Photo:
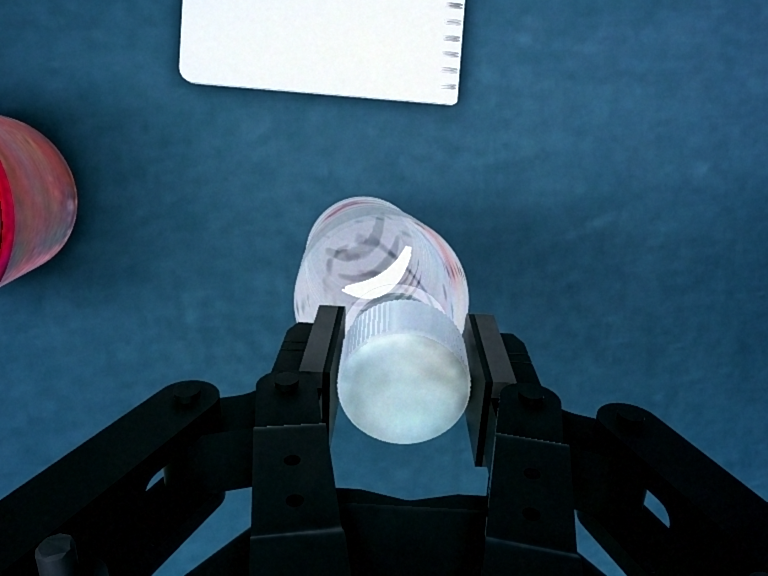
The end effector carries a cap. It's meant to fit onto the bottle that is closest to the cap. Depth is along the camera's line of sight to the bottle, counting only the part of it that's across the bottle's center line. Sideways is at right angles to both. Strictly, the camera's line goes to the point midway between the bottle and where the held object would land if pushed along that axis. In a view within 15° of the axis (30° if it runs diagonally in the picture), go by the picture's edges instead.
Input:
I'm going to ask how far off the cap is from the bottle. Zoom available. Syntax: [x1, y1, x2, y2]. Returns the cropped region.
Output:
[230, 250, 480, 500]
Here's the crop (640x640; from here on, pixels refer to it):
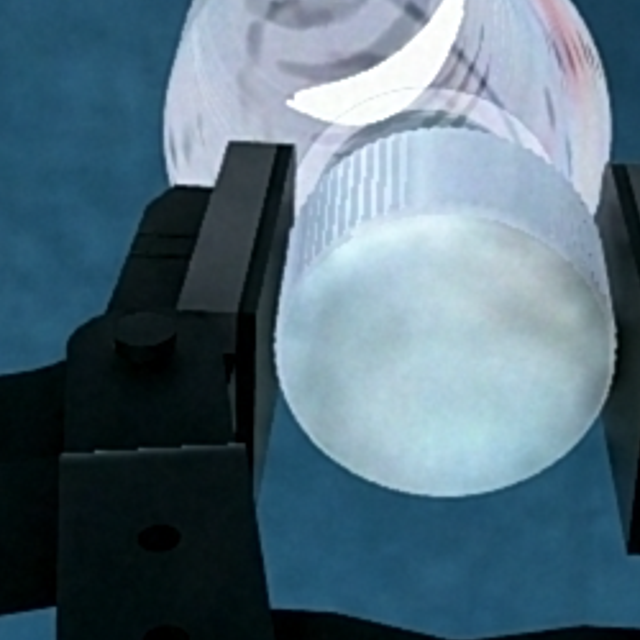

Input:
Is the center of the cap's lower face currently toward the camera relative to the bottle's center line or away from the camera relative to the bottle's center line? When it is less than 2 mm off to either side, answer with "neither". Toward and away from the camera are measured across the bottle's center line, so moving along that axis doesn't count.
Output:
neither

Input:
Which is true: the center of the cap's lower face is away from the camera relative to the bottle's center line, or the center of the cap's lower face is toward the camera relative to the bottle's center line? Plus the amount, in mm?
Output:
0 mm

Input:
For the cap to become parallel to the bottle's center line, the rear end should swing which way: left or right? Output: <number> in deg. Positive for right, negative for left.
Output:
+10.0

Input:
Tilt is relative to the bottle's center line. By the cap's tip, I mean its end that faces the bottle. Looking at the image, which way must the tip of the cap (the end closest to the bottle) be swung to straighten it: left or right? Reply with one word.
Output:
left

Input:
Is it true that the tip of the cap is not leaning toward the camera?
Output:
No

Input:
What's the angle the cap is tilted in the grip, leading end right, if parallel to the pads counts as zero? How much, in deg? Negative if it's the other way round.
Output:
-0.1
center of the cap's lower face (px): (444, 269)
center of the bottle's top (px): (425, 228)
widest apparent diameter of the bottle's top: 286 px
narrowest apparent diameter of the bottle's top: 271 px
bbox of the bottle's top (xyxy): [284, 89, 566, 363]
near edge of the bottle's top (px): (374, 97)
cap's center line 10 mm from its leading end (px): (444, 319)
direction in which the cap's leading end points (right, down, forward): [0.02, -0.40, 0.92]
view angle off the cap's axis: 29.2°
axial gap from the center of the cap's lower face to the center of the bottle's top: 15 mm
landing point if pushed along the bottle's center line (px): (428, 230)
